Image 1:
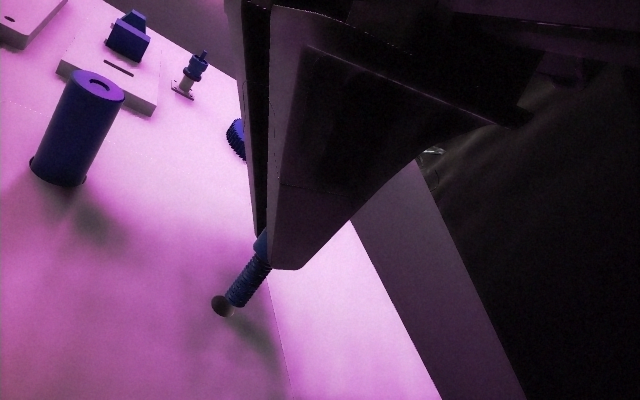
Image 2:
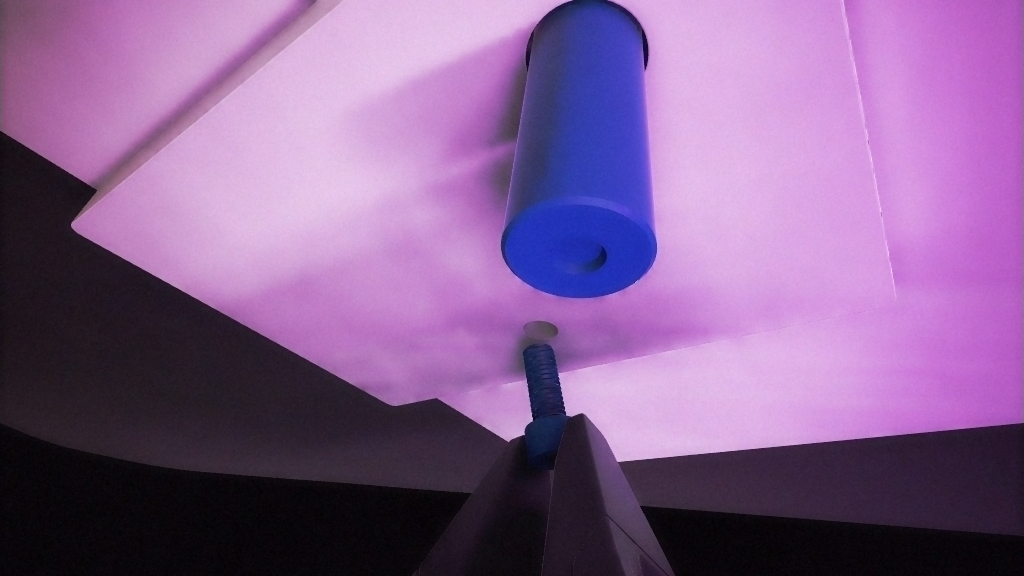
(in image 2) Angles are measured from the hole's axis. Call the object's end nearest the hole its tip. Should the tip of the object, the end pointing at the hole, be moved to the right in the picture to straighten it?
Yes

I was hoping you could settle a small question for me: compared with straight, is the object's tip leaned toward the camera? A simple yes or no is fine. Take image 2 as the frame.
No

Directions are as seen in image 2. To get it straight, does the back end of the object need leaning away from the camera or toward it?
Away from the camera

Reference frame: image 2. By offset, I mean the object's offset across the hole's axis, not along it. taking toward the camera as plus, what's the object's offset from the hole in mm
-2 mm
